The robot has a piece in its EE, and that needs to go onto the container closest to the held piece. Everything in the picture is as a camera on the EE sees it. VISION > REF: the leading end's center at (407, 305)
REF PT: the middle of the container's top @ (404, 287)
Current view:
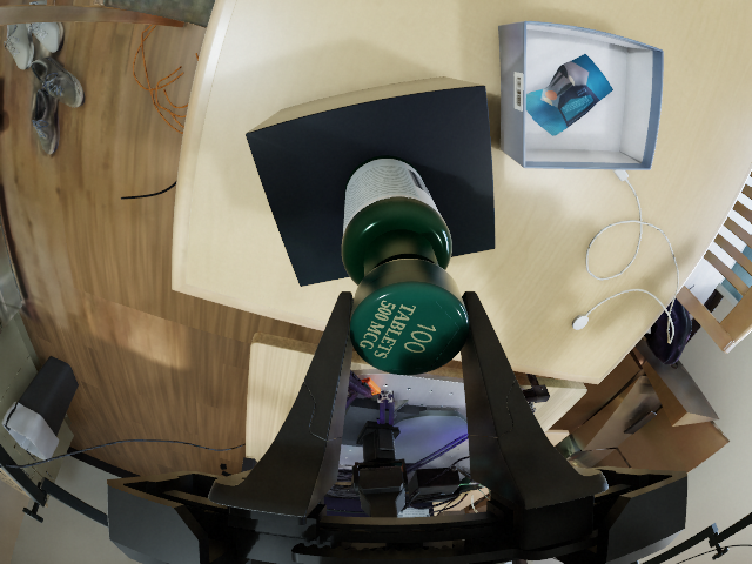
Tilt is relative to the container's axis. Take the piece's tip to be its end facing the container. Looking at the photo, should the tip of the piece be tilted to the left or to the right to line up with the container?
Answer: To the left.
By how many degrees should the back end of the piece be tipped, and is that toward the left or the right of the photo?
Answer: 3.6°, toward the right.
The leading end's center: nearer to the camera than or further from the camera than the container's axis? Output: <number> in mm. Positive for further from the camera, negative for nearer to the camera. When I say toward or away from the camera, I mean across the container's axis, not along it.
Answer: 0.3
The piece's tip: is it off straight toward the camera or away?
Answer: Away, by 4.9°.
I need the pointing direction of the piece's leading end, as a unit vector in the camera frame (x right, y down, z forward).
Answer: [0.03, -0.53, 0.85]
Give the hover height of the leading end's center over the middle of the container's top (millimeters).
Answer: 10.4
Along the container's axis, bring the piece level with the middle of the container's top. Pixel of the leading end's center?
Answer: (404, 288)
